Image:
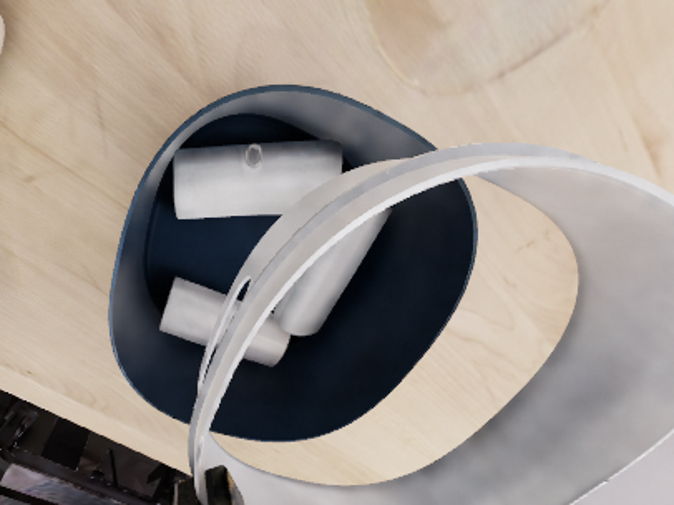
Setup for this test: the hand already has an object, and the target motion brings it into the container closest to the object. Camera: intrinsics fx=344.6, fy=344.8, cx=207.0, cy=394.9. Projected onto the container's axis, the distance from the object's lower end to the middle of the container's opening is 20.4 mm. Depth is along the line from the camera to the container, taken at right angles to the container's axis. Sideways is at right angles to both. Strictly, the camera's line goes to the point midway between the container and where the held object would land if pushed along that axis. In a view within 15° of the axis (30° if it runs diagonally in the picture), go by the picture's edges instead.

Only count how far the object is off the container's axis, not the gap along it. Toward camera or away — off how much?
30 mm away from the camera.
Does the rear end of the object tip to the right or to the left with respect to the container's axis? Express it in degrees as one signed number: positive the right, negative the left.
1
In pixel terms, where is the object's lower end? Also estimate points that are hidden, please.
(372, 371)
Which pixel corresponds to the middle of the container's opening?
(281, 318)
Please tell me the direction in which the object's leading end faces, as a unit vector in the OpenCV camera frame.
[-0.04, -0.59, 0.81]
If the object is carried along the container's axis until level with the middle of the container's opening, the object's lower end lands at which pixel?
(352, 345)
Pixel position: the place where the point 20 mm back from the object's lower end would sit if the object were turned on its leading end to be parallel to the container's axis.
(397, 405)
